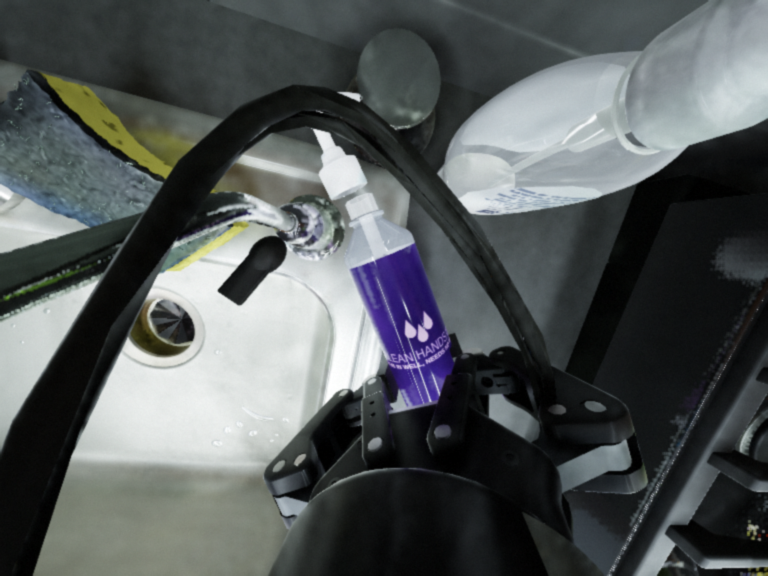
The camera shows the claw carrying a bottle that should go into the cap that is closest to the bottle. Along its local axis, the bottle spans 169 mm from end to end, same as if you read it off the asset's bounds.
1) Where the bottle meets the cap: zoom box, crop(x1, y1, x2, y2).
crop(290, 140, 450, 300)
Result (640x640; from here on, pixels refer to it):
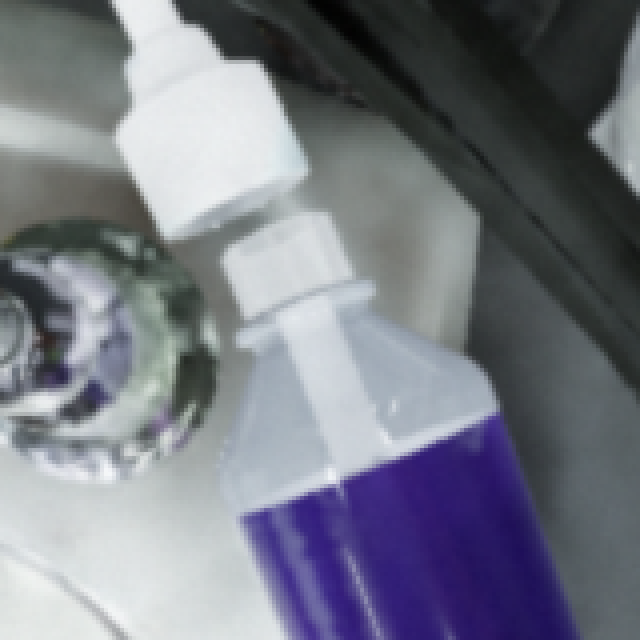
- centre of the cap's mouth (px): [236, 206]
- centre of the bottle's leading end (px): [274, 237]
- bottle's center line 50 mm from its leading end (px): [390, 528]
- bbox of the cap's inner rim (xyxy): [176, 174, 296, 235]
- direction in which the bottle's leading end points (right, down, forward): [-0.37, -0.91, -0.19]
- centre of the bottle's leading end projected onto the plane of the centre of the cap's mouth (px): [258, 201]
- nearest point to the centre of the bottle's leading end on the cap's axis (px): [254, 243]

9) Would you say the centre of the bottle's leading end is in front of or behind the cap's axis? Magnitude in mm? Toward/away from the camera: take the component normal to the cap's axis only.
Can't tell exactly from this view: probably between 0 mm and 18 mm behind. A closer look or another angle would help.

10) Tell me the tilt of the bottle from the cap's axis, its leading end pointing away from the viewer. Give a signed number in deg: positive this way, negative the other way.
+6

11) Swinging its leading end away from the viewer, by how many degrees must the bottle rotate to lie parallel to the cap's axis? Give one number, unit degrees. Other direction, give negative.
-6

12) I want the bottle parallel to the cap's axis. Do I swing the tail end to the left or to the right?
right

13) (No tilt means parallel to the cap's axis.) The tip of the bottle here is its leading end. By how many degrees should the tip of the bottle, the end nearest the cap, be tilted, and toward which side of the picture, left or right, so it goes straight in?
3° to the left
